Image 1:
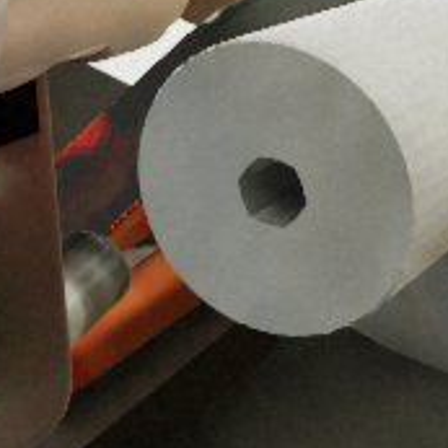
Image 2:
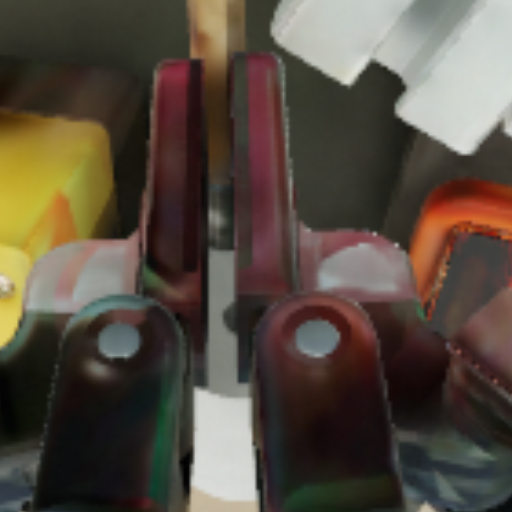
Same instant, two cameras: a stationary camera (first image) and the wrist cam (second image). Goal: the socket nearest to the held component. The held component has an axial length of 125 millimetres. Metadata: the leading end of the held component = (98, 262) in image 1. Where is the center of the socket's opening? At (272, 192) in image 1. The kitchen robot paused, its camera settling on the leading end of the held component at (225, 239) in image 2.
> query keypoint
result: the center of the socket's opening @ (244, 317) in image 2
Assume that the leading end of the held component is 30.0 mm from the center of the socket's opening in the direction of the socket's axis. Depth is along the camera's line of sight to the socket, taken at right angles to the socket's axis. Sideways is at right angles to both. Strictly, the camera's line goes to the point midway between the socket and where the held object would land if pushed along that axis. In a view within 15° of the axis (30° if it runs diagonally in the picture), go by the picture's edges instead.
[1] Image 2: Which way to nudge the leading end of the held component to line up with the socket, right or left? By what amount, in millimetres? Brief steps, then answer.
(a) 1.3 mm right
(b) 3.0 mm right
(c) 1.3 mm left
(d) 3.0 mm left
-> Leading end at (225, 239), socket at (244, 317)
Gap along the axis ≈ 30.0 mm
Pushed straight in, it lands at (227, 336)
Its miss has a component of 17.7 px left
Scale that way ≈ 5.85 px/mm
Offset = 17.7 / 5.85 = 3.0 mm
Answer: b
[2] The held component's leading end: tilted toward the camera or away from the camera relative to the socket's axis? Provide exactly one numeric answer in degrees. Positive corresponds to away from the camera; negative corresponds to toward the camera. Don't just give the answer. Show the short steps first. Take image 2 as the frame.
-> If it were straight, the held component would be seen about 35° from end-on
It's seen about 49° from end-on
Its tail end leans 49 - 35 = 14° away from the camera, so its leading end points toward the camera
Answer: -14
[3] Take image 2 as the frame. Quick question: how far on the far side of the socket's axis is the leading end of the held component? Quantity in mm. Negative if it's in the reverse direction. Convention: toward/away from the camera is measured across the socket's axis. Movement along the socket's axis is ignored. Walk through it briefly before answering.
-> Image 2: leading end at (225, 239), socket at (244, 317)
Image 1: leading end at (98, 262), socket at (272, 192)
Let g be the gap along the axis, d the offset away from image 2's camera, and s the offset to the right in image 2
s ≈ -3.0 mm
In image 2 it looks 11.7 mm out along the axis: 0.5 g + 0.86 d + 0.01 s = 11.7
In image 1 it looks -1.6 mm across the axis (down is positive): 0.85 d - 0.53 s = -1.6
Solving: g = 29.9 mm, d = -3.8 mm
Answer: -3.8
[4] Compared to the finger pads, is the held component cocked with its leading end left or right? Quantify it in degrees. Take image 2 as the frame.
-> 0 degrees
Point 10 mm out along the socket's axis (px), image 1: (215, 222)
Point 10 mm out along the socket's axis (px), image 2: (244, 287)
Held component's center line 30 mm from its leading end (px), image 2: (218, 68)
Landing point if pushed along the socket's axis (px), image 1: (297, 160)
